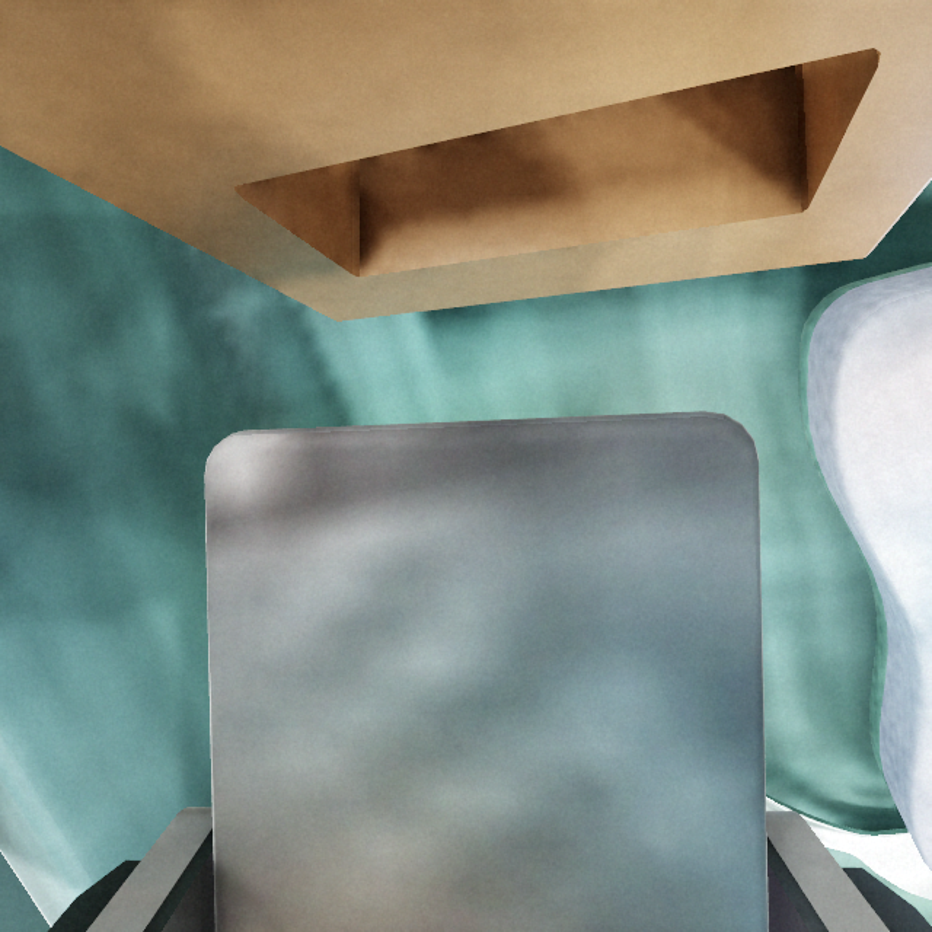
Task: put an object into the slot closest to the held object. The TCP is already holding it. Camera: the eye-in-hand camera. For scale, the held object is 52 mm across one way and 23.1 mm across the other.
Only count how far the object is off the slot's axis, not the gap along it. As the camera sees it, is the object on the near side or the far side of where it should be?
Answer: the far side
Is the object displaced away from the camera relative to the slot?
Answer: Yes
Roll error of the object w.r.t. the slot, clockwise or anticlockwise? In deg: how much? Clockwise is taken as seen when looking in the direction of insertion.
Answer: Clockwise, 2°
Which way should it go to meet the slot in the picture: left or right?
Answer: Right
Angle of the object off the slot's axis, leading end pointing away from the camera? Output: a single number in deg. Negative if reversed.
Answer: -3
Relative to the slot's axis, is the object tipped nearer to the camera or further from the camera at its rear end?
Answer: Further
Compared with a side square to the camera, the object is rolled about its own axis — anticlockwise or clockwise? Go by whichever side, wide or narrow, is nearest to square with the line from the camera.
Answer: Anticlockwise
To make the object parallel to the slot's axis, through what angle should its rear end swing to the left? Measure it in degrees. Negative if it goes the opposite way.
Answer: 0
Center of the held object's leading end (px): (475, 427)
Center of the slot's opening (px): (532, 200)
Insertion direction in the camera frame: [-0.01, -1.00, 0.05]
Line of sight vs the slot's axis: 63°
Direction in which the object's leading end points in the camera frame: [-0.02, -1.00, 0.00]
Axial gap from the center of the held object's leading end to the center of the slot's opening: 22.5 mm
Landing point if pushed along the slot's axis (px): (473, 223)
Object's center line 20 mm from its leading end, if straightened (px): (478, 615)
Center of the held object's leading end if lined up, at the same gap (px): (536, 421)
